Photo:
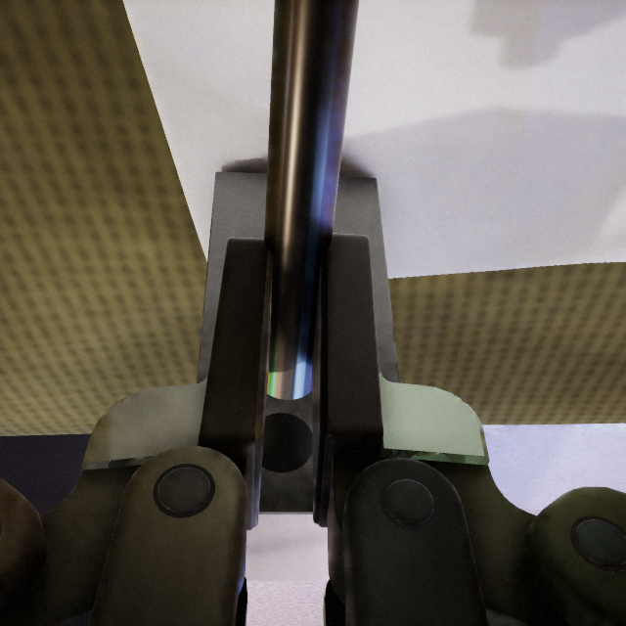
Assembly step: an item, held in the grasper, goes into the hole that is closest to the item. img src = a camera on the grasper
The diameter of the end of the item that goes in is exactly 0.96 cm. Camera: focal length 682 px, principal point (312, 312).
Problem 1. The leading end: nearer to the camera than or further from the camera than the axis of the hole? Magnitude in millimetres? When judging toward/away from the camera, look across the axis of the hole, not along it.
Further, 3.5 mm

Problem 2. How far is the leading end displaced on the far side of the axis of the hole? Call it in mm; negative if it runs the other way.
3.5

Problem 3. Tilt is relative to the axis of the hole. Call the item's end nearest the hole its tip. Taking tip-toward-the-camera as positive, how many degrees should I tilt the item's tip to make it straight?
-15.0 degrees

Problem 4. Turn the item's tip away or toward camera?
away

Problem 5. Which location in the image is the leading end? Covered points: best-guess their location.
(286, 382)

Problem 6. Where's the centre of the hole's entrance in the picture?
(281, 441)

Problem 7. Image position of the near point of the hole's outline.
(278, 472)

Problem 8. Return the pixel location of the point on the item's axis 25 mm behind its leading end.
(296, 259)

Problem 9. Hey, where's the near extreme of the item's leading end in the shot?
(284, 403)

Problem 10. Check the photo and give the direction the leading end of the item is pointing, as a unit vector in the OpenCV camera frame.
[-0.08, 0.78, 0.62]

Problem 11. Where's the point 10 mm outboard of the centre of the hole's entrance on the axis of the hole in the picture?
(283, 416)

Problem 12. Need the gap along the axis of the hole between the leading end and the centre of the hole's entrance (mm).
15.3 mm

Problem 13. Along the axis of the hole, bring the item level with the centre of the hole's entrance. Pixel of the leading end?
(283, 424)
